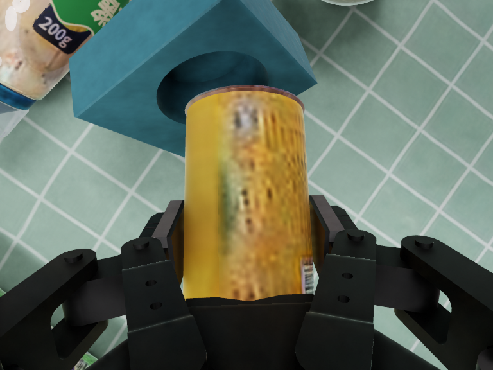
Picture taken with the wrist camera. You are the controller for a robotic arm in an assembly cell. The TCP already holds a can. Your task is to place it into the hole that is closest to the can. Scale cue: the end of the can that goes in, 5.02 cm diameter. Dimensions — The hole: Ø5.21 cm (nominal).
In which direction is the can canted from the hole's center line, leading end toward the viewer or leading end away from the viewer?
toward

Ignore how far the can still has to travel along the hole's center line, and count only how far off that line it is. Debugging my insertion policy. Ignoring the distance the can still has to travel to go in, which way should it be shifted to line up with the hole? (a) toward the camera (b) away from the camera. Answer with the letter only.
b

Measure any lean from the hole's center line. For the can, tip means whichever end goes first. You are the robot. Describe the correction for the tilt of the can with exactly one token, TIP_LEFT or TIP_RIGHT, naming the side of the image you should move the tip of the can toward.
TIP_LEFT

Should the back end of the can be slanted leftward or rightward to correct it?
It should be slanted rightward.
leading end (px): (244, 111)
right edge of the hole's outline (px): (268, 77)
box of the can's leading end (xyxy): [185, 83, 304, 131]
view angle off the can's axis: 68 degrees
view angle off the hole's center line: 53 degrees
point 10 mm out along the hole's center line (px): (218, 111)
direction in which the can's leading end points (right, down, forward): [-0.02, -0.98, 0.19]
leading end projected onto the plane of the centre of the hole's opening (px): (234, 77)
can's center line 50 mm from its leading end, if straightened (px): (277, 220)
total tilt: 17 degrees
